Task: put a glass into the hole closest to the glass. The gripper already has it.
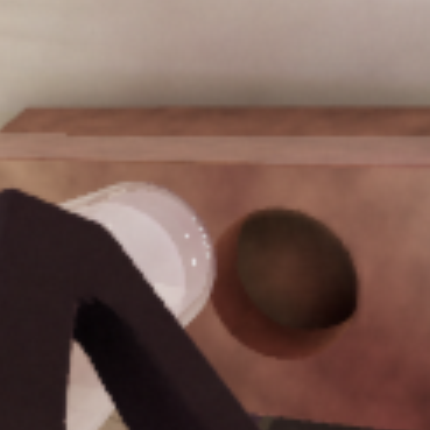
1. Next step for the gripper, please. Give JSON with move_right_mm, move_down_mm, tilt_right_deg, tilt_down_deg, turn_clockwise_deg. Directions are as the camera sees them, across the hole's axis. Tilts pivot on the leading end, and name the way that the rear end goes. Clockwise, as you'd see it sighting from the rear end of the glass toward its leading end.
{"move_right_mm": 14.0, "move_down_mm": 11.3, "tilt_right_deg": -2, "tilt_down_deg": 0, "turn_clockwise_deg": 0}

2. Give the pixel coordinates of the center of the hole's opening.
(280, 285)

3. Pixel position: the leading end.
(146, 255)

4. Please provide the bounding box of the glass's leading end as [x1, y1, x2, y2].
[78, 179, 218, 328]

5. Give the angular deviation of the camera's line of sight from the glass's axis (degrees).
30°

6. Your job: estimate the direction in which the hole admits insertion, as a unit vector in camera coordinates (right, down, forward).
[0.54, -0.14, 0.83]

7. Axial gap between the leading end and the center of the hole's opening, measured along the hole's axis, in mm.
27 mm

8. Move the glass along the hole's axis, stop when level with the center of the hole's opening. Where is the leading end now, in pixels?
(211, 214)

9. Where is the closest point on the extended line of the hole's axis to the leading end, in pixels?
(226, 340)
